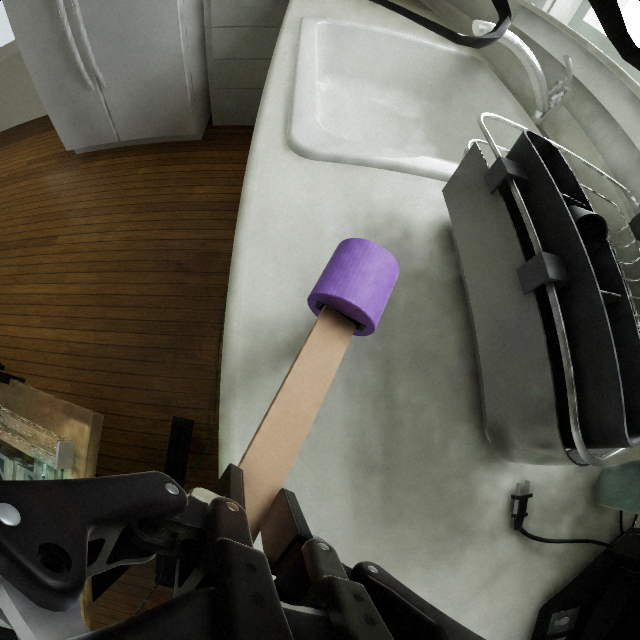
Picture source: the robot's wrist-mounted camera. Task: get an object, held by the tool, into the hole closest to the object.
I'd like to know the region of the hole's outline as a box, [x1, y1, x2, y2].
[318, 302, 362, 329]
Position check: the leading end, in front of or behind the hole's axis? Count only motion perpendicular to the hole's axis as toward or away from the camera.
in front
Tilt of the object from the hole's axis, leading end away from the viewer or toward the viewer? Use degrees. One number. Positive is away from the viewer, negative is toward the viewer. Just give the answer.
12
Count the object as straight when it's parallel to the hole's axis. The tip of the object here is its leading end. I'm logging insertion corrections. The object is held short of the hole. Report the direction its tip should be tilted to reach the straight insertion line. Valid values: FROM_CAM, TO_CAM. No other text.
TO_CAM
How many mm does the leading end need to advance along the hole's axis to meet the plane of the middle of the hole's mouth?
1 mm
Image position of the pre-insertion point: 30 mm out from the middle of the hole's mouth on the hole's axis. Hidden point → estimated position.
(317, 360)
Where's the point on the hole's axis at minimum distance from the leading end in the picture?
(339, 318)
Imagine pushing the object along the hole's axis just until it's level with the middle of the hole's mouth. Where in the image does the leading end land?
(340, 314)
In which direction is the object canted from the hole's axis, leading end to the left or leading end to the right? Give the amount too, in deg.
1° left
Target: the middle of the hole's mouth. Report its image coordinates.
(340, 316)
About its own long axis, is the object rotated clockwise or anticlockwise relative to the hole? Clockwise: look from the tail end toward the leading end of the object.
clockwise
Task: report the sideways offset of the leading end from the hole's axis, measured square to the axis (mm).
3
